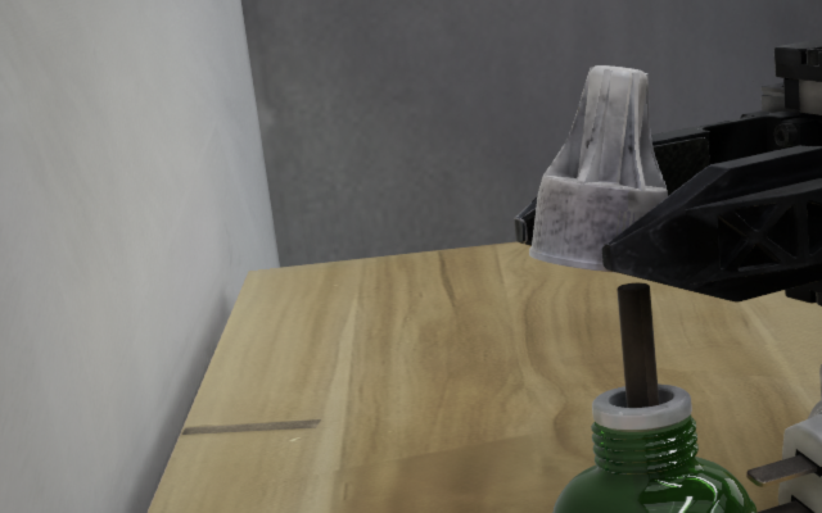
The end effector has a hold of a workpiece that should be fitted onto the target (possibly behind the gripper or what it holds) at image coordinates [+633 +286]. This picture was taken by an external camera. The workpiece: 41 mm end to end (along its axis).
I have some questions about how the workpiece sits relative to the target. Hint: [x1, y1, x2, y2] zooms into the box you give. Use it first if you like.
[480, 110, 710, 340]
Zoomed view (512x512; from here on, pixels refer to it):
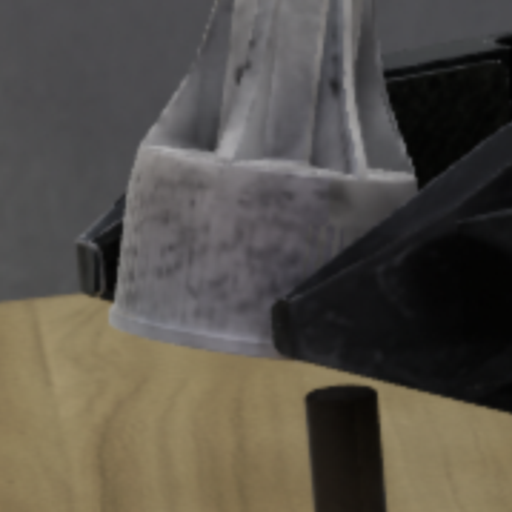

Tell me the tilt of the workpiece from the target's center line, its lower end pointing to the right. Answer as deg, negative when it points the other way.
-12

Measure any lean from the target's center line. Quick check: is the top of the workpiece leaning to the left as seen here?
No.

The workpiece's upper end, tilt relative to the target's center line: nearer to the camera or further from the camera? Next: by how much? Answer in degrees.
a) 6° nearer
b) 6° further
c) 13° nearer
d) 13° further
b

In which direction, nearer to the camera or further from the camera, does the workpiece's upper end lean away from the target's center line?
Further

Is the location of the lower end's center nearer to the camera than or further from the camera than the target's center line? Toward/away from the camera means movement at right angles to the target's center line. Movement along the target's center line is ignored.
Nearer

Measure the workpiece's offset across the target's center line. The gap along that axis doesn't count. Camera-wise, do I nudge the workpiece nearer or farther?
farther

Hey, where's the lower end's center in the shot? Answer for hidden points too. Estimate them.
(256, 340)

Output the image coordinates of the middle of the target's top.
(340, 392)

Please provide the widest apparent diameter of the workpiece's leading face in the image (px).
299

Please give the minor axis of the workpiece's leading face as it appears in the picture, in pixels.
34

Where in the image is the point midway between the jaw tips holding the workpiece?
(192, 325)

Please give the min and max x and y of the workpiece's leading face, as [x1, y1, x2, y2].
[108, 316, 405, 365]

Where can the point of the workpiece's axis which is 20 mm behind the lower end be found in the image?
(281, 129)

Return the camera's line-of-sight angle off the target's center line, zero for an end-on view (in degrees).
76

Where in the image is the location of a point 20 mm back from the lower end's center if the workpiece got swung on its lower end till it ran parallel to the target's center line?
(236, 132)

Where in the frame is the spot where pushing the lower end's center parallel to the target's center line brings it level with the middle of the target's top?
(262, 405)

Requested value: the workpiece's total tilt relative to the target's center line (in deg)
14
